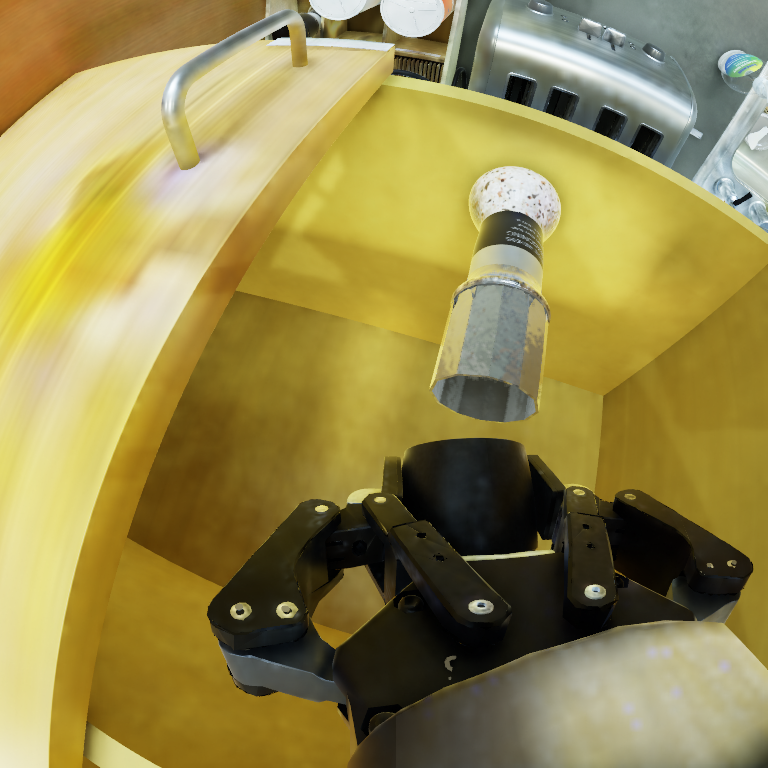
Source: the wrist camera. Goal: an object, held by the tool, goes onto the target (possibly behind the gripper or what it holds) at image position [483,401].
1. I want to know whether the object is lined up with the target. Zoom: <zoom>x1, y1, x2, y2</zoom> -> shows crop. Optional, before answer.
<zoom>300, 330, 630, 660</zoom>
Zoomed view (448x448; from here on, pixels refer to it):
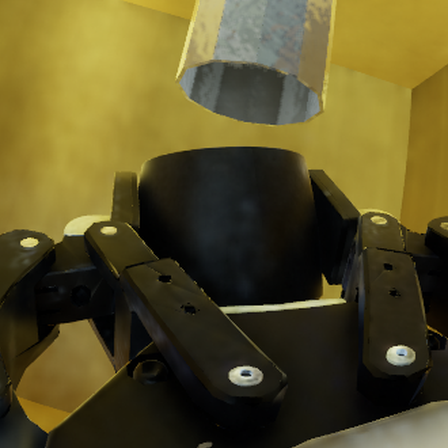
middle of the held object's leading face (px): [223, 163]
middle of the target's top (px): [249, 97]
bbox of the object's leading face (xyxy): [141, 145, 305, 176]
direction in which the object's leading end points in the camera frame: [0.01, -0.94, 0.35]
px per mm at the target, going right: 3.0
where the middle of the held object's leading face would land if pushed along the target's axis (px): [239, 94]
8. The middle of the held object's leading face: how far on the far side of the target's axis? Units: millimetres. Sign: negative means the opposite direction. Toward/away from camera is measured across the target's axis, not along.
-1
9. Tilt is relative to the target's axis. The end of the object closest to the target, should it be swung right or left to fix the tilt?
It should be swung right.
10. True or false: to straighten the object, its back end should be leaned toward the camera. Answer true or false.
true
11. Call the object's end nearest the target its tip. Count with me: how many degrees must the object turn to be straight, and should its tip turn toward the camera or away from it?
5 degrees, away from the camera.
